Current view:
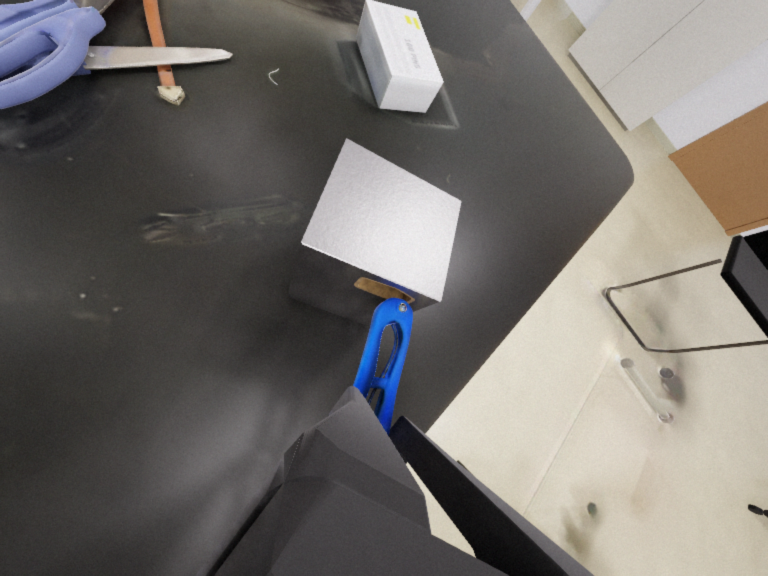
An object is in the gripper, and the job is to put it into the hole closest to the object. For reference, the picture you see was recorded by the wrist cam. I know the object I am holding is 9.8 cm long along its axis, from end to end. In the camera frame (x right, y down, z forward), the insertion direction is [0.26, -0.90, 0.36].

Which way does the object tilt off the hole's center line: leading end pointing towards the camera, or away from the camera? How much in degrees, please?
towards, 1°

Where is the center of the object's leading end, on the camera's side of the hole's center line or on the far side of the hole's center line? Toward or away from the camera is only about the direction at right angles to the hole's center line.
far side

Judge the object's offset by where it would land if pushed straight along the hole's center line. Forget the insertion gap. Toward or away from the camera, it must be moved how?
Toward the camera

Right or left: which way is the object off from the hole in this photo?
It's off to the right.

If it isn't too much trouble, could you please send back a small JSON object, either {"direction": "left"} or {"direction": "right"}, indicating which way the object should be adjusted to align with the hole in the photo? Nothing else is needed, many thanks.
{"direction": "left"}

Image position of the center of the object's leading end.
(398, 299)

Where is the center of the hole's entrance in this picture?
(385, 291)

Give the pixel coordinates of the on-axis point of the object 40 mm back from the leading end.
(375, 388)

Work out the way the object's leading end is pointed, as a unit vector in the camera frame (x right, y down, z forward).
[0.26, -0.91, 0.34]

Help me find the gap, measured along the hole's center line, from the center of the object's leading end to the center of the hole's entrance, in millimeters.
1.3 mm

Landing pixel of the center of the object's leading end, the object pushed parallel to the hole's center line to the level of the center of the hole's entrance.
(399, 297)
